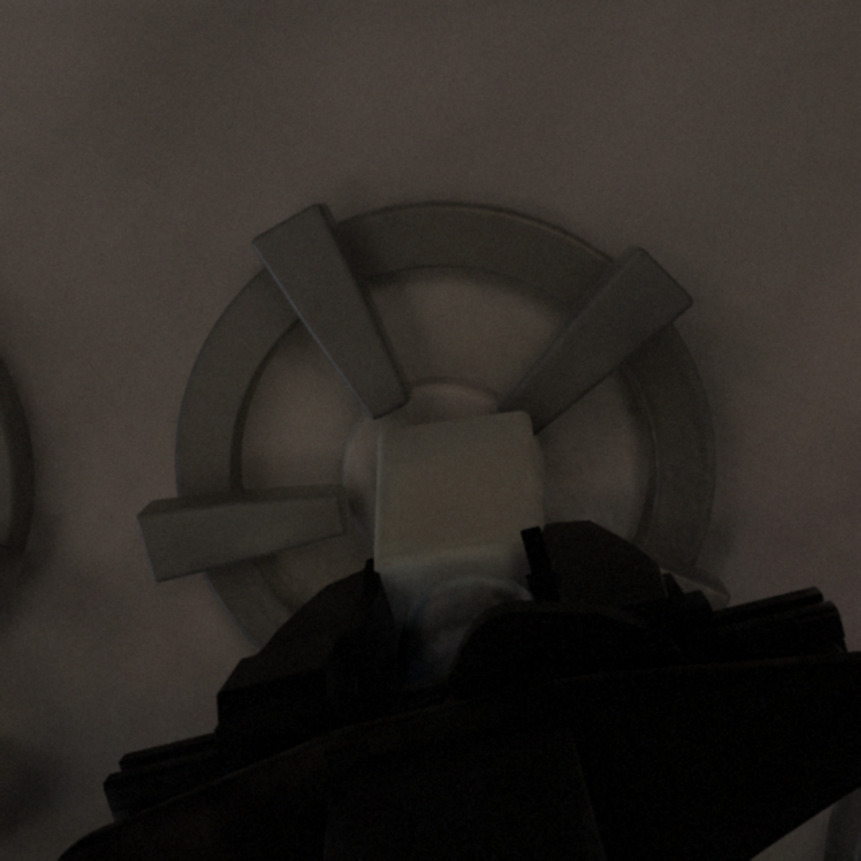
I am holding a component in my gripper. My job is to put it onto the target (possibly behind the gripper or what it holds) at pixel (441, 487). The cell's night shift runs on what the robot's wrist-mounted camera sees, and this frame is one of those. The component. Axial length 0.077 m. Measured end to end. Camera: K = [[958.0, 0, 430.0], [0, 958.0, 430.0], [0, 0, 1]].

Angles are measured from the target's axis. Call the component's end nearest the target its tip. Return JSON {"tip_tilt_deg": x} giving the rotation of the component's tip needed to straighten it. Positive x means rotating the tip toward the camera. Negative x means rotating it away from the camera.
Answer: {"tip_tilt_deg": -8}
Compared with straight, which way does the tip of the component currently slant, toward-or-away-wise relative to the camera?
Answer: Toward the camera
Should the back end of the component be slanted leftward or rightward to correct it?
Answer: It should be slanted leftward.
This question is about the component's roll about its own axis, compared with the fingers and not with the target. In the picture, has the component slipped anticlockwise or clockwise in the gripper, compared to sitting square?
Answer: clockwise
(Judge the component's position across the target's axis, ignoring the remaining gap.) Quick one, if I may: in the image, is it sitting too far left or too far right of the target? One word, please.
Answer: right
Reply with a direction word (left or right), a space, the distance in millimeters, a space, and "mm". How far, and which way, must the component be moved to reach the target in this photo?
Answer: left 5 mm
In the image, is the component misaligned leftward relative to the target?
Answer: No
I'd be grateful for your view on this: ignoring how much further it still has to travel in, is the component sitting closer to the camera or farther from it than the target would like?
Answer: closer
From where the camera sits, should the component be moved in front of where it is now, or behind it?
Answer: behind
